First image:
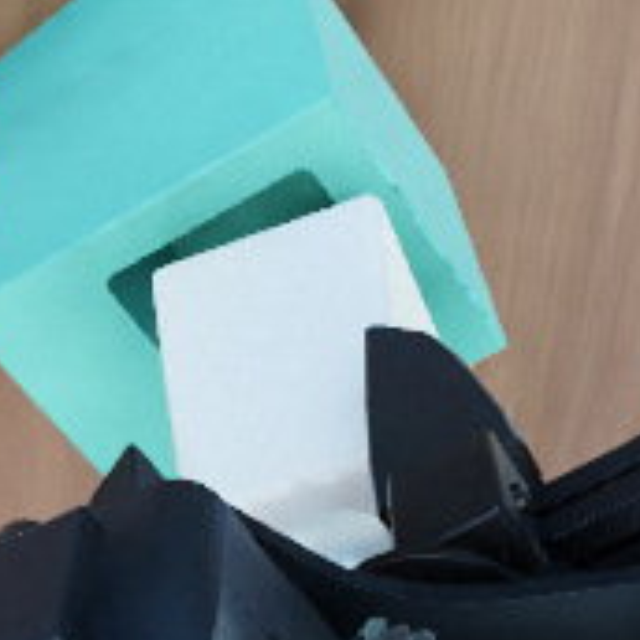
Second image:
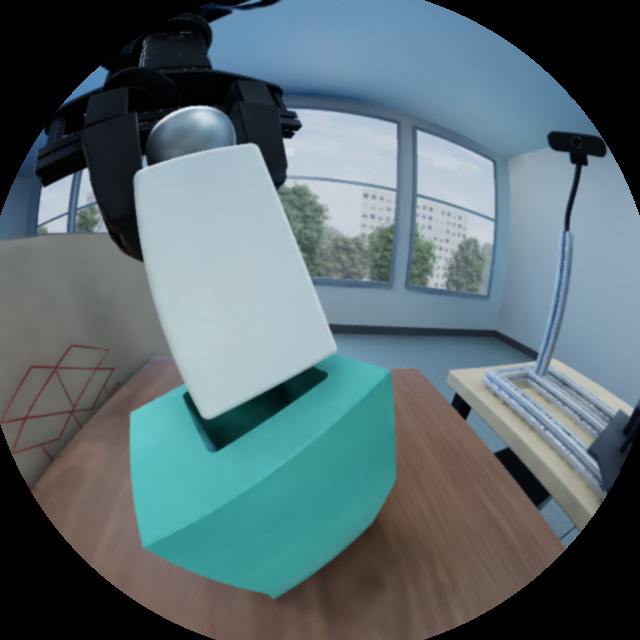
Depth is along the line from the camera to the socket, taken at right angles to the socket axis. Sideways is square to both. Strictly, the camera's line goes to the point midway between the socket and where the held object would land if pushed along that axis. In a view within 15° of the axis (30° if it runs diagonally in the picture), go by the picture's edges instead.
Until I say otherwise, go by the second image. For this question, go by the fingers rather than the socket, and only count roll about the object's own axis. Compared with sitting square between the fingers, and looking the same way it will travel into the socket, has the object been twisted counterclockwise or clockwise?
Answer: clockwise

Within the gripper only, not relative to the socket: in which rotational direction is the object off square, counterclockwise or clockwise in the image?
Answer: Clockwise

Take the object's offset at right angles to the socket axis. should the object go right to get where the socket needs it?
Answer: no

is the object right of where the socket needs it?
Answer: yes

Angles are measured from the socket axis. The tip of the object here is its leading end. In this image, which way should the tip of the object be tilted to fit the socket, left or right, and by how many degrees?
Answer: Left, 2 degrees

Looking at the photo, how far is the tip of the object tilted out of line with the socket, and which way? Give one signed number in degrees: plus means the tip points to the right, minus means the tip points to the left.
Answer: 2°

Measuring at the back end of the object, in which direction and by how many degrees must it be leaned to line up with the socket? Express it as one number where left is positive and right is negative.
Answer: -2°

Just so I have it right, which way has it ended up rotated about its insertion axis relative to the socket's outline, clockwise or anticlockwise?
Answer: Clockwise
